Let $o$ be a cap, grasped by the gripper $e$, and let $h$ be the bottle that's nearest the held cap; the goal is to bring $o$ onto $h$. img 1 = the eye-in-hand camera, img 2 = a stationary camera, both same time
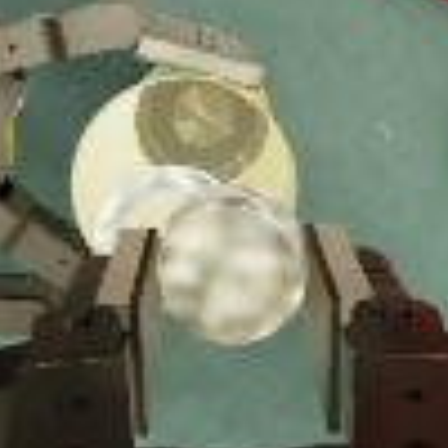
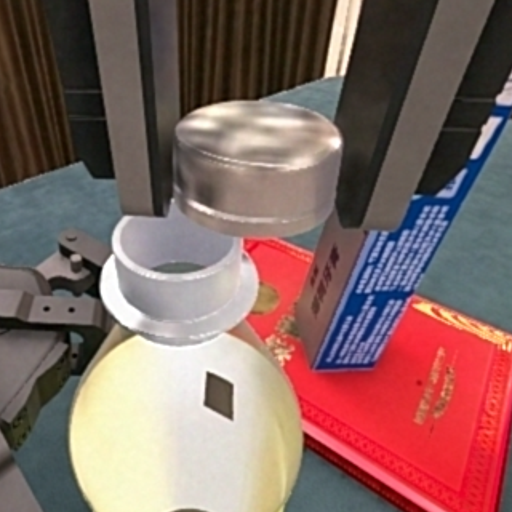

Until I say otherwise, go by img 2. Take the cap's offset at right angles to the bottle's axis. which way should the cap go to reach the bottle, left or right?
left
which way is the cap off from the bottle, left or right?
right
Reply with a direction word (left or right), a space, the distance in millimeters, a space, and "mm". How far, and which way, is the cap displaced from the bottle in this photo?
right 13 mm
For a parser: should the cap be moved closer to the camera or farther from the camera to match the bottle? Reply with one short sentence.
It should be moved closer to the camera.
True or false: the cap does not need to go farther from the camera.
True
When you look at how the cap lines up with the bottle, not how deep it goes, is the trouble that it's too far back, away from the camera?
Yes
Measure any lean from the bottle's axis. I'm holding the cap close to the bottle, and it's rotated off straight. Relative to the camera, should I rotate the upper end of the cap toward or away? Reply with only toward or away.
toward
